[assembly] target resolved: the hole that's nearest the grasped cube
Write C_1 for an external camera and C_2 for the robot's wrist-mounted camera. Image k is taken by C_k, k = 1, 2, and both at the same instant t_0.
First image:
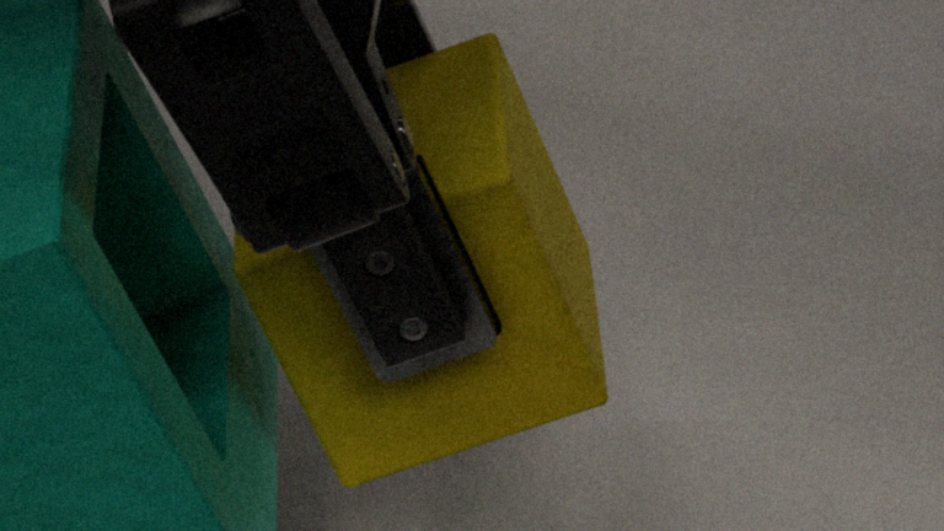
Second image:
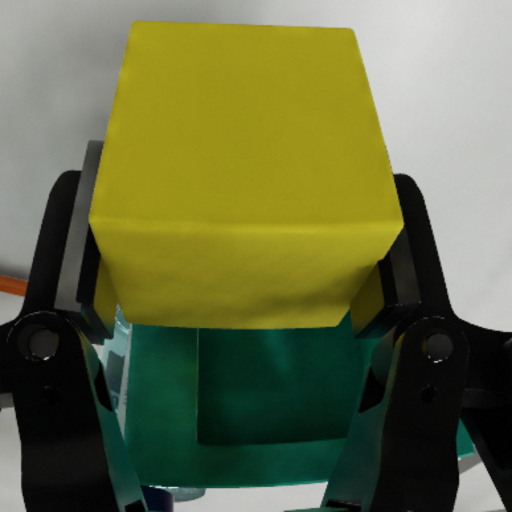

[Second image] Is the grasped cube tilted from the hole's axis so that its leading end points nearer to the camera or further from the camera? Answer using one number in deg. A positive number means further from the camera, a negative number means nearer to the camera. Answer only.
-0.9
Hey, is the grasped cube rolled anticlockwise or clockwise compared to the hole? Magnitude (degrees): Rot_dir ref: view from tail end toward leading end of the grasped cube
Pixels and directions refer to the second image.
Clockwise, 1.1°
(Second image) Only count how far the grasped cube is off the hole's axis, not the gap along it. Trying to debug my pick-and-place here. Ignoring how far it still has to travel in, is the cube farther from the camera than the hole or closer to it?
Farther
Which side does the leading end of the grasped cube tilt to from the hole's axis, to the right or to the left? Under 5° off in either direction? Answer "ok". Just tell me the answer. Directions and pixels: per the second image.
ok
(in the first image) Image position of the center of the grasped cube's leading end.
(289, 303)
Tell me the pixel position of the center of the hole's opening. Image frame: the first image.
(165, 265)
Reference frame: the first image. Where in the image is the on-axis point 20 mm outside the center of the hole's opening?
(274, 225)
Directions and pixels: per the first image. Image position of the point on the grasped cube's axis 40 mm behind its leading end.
(500, 231)
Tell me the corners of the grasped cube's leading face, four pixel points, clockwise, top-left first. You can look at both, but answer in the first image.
(235, 118), (341, 333), (343, 493), (229, 271)
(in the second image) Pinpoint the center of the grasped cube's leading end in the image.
(232, 237)
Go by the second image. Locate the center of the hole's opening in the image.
(298, 345)
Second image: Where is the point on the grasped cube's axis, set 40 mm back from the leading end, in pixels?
(243, 140)
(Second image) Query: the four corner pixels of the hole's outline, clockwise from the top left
(199, 258), (378, 253), (407, 428), (195, 445)
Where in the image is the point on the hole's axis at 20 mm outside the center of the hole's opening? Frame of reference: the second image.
(313, 322)
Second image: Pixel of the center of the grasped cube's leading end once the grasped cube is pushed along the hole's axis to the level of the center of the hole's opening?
(230, 255)
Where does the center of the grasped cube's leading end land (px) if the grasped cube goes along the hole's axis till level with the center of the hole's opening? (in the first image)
(231, 324)
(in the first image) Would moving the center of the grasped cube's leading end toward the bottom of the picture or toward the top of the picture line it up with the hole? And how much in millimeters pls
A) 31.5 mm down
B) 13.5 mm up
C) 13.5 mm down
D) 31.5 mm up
B
